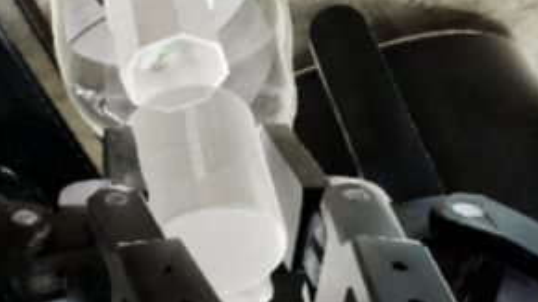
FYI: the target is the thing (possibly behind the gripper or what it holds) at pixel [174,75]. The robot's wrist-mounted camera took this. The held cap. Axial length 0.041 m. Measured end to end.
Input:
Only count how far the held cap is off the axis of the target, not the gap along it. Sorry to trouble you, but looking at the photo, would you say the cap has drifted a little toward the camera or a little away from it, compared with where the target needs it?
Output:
away
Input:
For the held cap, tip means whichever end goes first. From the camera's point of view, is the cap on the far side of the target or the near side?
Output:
The far side
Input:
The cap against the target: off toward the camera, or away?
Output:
away
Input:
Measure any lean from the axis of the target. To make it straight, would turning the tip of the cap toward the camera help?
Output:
Yes
